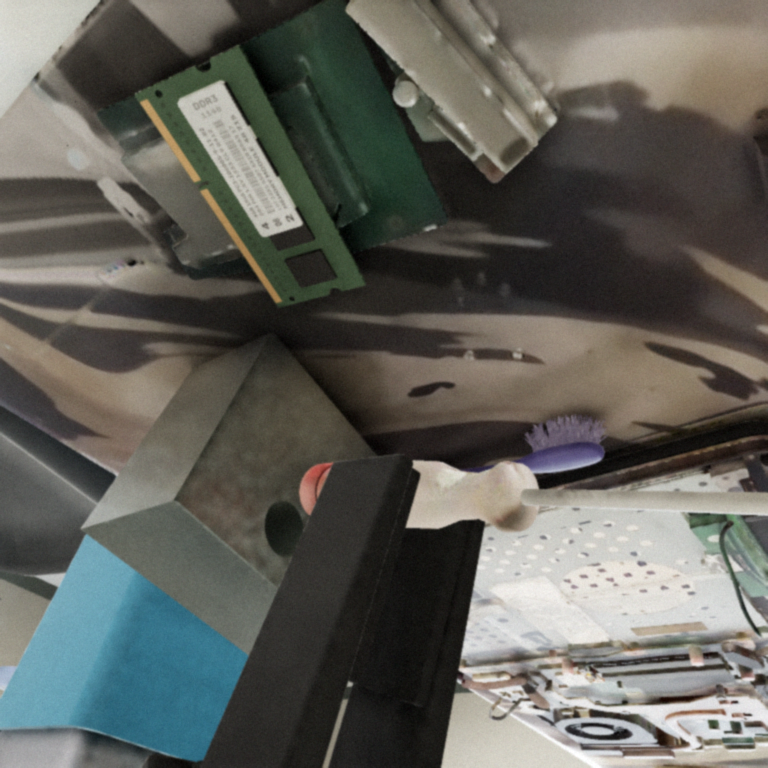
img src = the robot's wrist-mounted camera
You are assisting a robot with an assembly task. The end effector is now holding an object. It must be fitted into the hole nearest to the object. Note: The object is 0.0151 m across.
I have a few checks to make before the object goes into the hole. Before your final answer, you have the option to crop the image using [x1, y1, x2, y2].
[180, 310, 550, 680]
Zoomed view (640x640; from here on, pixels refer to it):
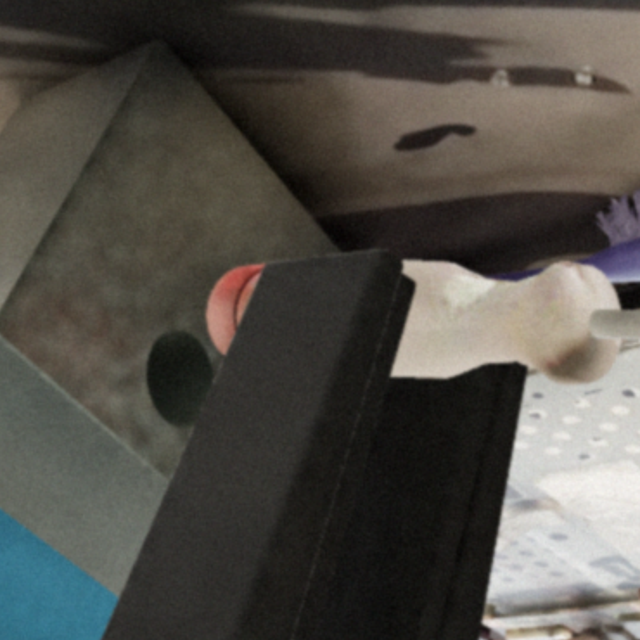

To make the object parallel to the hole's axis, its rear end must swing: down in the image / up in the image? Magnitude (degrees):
9° up

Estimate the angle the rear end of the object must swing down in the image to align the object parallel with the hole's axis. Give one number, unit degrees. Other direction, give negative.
-9

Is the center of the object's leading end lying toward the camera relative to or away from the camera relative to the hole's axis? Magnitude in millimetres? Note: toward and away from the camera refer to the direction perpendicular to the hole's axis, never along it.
10.4 mm toward

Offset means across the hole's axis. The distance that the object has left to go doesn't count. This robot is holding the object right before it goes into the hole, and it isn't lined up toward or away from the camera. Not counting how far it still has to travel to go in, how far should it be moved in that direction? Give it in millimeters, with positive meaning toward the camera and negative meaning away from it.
-10.4 mm

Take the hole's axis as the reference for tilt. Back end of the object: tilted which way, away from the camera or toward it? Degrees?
Toward the camera, 20°

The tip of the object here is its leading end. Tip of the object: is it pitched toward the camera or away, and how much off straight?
Away, 20°
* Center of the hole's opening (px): (181, 378)
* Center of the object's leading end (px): (242, 313)
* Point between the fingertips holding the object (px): (395, 308)
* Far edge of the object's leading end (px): (281, 307)
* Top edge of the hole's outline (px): (171, 329)
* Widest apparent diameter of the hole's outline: 100 px
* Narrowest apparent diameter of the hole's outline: 67 px
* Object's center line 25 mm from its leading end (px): (341, 316)
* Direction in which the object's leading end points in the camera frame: [-0.63, 0.12, 0.77]
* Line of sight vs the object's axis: 33°
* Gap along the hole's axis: 24.5 mm
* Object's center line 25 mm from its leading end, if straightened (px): (375, 278)
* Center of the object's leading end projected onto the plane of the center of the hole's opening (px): (130, 343)
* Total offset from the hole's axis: 13.0 mm
